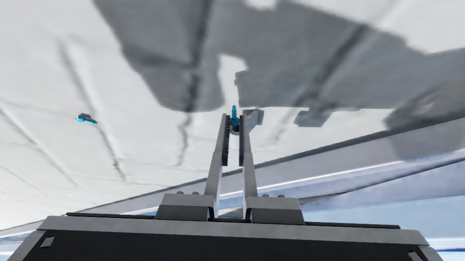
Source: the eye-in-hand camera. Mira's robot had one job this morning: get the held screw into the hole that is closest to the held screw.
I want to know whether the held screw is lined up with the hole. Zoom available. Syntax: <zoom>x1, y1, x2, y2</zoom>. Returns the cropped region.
<zoom>180, 90, 280, 190</zoom>
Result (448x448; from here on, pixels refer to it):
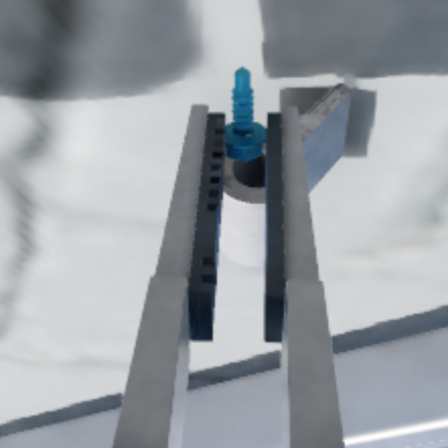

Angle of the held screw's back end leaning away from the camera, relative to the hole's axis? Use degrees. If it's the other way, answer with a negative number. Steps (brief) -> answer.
If it were straight, the held screw would be seen about 40° from end-on
It's seen about 57° from end-on
Its back end leans 57 - 40 = 17° farther from the camera, so its leading end points closer to the camera
Final answer: 17
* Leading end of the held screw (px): (243, 152)
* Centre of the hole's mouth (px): (256, 168)
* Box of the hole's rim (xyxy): [232, 149, 281, 188]
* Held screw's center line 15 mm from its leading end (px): (242, 91)
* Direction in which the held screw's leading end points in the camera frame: [0.02, 0.81, 0.58]

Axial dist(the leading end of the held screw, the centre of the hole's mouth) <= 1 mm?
No
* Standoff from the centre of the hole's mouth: 6.3 mm
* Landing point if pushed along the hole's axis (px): (244, 170)
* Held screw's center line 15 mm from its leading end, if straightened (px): (243, 104)
